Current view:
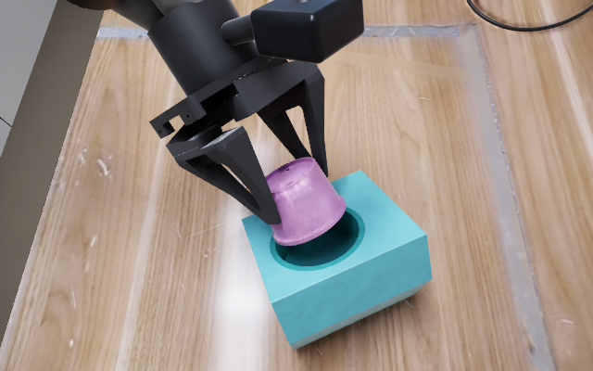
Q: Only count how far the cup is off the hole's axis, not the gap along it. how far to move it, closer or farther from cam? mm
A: closer, 6 mm
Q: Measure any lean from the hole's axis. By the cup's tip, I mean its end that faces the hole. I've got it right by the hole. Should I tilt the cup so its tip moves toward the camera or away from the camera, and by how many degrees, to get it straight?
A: Tip away from the camera, 11°
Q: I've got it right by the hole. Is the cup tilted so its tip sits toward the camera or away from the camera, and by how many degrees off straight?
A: Tip toward the camera, 11°
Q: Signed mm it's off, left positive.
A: 1 mm
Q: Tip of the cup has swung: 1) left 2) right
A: 2
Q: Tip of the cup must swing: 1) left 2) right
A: 1
